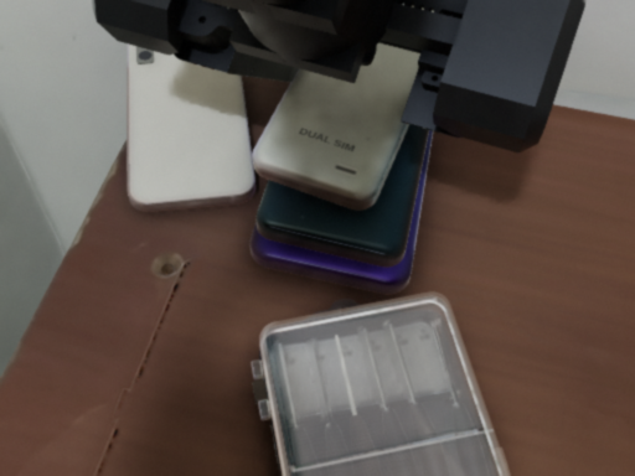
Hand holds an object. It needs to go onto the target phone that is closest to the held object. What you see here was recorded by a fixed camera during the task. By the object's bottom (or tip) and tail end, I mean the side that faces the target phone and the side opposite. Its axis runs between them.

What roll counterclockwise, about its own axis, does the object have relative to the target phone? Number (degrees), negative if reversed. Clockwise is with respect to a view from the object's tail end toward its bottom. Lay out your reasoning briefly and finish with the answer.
Across its bottom, its midline runs from [300, 76] to [416, 108]
Matched to the target phone, that would run from [297, 83] to [419, 101]
So it's rolled about 9° clockwise
So: -9
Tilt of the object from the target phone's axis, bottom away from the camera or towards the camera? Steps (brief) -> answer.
Bottom at [357, 92]
10 mm back along its center line: [357, 79]
If it were straight, that would be at [359, 78]
The difference has a component of 1.0 px towards the camera
At about 1.38 px/mm, that's 1.0 / 1.38 = 0.7 mm
Its tail end leans asin(0.7 / 10) = 4° that way, so its bottom points away from the camera
So: away
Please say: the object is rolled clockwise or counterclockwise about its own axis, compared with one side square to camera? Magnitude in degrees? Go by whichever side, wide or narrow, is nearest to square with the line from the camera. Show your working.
Across its bottom, its midline runs from [300, 76] to [416, 108]
Square to the camera, that would run from [296, 92] to [419, 92]
So it's rolled about 20° clockwise
So: 20 degrees clockwise
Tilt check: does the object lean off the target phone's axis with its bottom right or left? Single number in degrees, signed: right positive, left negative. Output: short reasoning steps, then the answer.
Bottom at [357, 92]
10 mm back along its center line: [357, 79]
If it were straight, that would be at [359, 78]
The difference has a component of 1.4 px left
At about 1.98 px/mm, that's 1.4 / 1.98 = 0.7 mm
Its tail end leans asin(0.7 / 10) = 4° that way, so its bottom points right
So: 4
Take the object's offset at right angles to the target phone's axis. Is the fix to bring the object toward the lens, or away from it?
Toward the lens, 18.4 mm.
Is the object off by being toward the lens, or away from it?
Away from the lens, 18.4 mm.
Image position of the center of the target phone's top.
[357, 128]
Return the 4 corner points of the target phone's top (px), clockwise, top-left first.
[322, 27], [443, 49], [402, 257], [252, 225]
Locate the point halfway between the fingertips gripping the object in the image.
[352, 90]
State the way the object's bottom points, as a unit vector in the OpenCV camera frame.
[0.04, 0.50, 0.86]
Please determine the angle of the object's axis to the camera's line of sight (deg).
42
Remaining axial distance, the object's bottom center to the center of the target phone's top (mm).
7.1 mm
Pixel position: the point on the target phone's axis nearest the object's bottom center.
[359, 118]
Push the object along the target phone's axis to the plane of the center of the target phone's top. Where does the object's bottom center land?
[356, 102]
